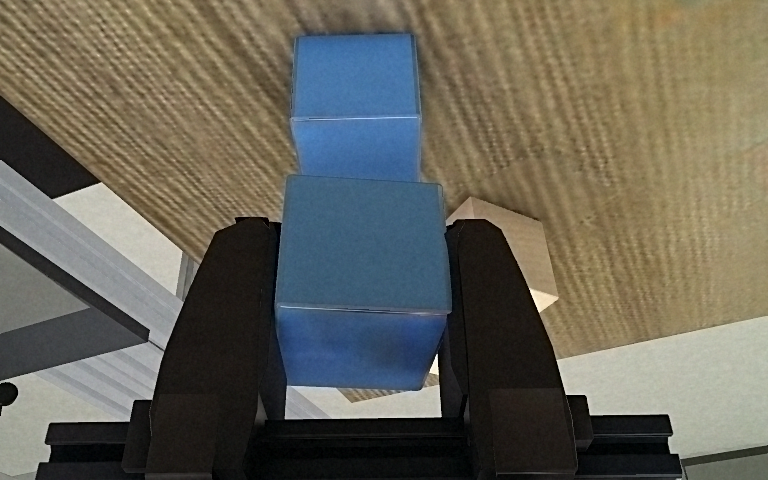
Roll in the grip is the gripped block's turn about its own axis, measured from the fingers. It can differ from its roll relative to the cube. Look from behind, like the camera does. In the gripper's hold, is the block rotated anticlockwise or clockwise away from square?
It's rotated clockwise by 7 degrees.
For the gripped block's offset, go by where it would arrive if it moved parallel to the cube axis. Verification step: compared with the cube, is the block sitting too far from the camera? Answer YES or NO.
NO
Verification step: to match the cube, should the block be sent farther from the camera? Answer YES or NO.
YES
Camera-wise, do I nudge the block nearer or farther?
farther
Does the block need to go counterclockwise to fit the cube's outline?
Yes
